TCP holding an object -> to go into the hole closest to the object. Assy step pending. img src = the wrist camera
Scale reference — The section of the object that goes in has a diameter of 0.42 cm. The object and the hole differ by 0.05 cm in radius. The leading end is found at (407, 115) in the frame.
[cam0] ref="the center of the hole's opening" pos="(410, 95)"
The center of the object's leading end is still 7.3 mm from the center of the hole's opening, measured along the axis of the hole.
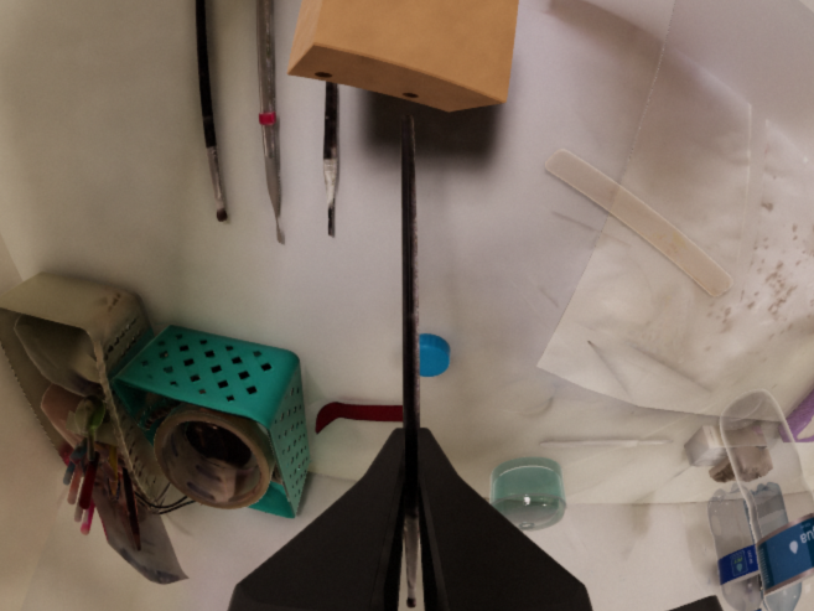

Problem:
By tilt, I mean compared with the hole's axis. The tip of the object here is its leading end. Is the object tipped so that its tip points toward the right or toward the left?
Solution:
Its tip points toward the left.
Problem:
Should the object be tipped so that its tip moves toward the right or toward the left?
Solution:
Its tip should move toward the right.
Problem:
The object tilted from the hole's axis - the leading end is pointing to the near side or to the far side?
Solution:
far side
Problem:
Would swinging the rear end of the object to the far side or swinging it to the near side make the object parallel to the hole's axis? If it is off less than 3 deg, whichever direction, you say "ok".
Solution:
far side
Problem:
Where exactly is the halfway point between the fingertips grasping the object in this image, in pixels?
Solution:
(411, 443)
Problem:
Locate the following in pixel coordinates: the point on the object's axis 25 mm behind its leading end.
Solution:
(408, 191)
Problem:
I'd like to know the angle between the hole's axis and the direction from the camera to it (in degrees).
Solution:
74
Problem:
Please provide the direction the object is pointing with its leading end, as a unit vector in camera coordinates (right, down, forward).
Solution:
[-0.01, -0.99, -0.10]
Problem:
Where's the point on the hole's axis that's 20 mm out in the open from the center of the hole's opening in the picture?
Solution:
(400, 155)
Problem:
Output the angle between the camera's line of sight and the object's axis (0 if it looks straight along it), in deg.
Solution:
64
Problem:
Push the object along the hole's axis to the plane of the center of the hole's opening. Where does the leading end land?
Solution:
(410, 93)
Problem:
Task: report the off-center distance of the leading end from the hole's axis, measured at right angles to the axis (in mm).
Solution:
2.2
